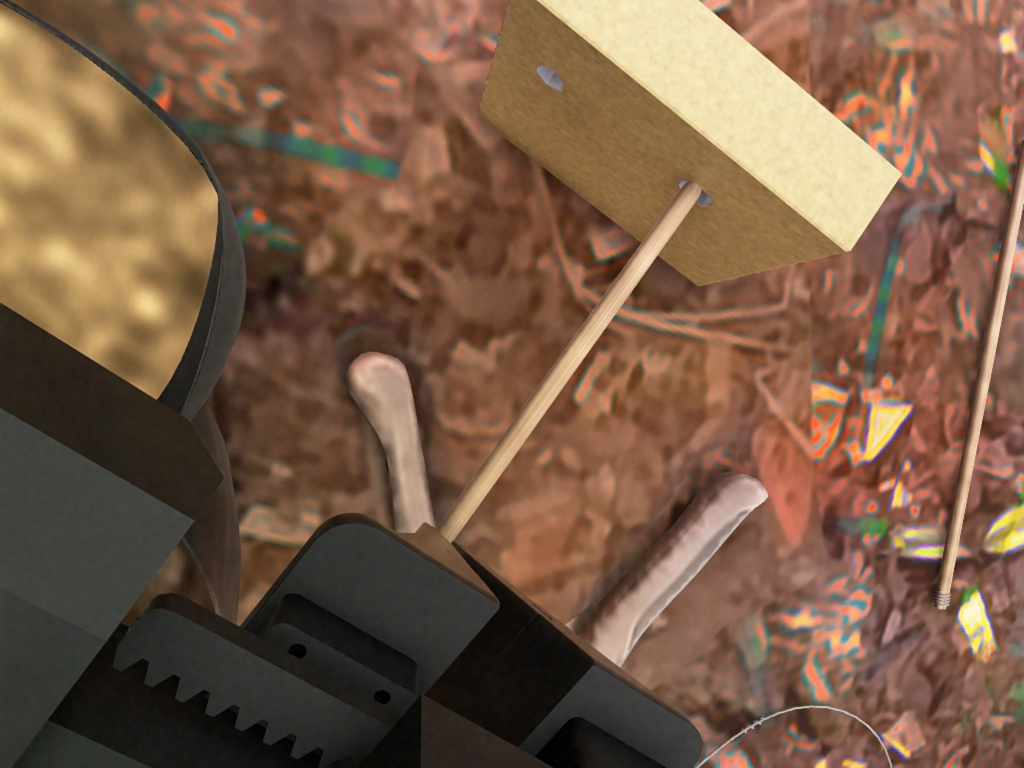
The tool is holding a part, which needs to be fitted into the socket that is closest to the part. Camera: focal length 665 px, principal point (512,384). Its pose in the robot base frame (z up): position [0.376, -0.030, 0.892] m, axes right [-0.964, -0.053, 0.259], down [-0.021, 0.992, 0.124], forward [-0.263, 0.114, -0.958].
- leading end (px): (694,186)
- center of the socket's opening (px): (695,193)
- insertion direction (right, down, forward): [0.57, -0.82, 0.05]
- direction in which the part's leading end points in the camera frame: [0.58, -0.81, 0.06]

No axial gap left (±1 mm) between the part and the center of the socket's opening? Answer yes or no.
yes
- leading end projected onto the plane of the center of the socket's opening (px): (694,185)

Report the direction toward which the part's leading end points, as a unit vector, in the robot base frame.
[-0.56, -0.83, -0.01]

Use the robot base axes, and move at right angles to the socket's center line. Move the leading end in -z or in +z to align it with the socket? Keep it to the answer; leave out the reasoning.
-z

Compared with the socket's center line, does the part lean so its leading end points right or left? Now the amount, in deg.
1.0° right

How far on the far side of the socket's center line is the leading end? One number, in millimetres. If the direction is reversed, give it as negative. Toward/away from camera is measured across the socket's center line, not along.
-3.6

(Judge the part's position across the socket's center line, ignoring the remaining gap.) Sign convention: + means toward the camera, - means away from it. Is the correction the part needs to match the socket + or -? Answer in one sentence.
The correction is -.

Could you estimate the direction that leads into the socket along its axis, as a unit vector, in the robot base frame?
[-0.54, -0.84, 0.00]

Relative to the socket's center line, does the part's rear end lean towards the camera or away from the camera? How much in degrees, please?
0.8° towards

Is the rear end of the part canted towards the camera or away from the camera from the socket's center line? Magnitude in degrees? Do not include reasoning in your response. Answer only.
0.8° towards
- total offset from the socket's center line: 3.8 mm
